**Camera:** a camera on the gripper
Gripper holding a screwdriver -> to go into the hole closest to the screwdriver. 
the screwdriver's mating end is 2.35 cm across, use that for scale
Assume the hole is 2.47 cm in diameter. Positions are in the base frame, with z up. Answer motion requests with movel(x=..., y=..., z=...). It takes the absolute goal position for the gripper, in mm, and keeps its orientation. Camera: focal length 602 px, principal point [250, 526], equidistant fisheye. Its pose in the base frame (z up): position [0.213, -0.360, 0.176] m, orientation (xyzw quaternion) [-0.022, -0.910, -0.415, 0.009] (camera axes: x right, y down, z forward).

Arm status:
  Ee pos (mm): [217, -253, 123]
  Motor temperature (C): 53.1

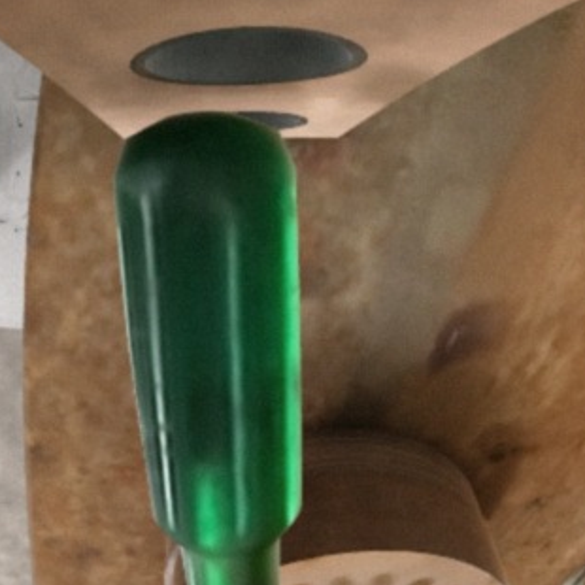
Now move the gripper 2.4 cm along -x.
movel(x=193, y=-253, z=123)
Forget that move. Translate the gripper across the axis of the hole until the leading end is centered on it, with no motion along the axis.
movel(x=211, y=-255, z=128)
